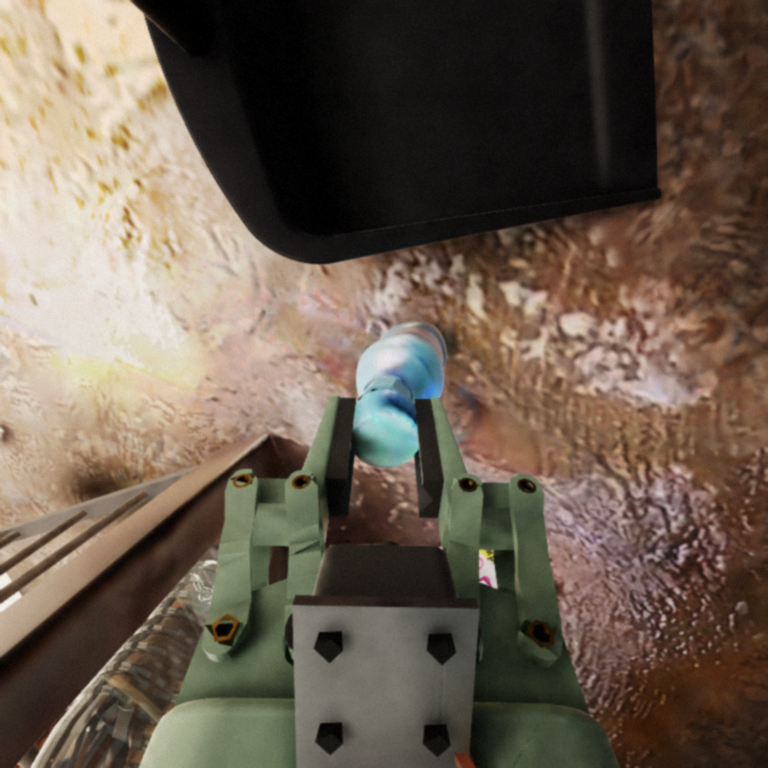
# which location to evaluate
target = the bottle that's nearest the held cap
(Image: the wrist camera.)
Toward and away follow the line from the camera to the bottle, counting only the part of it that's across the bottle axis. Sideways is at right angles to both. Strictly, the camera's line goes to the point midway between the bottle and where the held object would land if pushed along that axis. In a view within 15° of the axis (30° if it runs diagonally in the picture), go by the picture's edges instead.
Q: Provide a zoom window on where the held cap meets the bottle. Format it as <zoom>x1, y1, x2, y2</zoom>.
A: <zoom>330, 360, 450, 480</zoom>
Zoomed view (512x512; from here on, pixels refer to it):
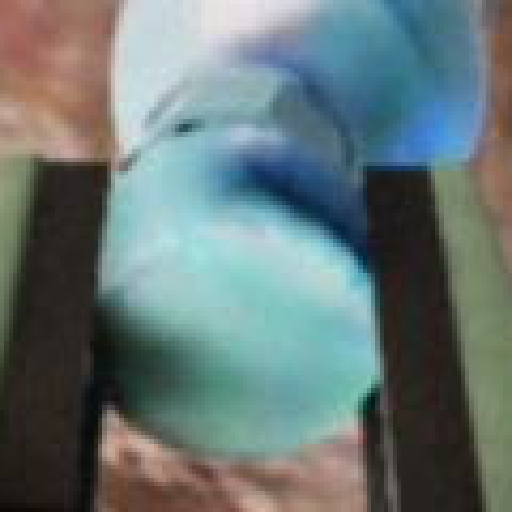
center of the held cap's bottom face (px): (235, 241)
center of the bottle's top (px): (223, 213)
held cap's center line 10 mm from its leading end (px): (235, 296)
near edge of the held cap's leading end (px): (297, 131)
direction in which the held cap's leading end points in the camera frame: [0.01, -0.51, 0.86]
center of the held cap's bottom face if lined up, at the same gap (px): (211, 236)
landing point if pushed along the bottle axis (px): (246, 218)
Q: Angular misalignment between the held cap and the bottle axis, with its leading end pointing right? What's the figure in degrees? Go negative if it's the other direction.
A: -14
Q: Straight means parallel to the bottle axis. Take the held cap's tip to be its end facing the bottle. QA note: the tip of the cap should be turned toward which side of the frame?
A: Right
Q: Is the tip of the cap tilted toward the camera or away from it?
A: toward
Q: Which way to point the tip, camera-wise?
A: Away from the camera.
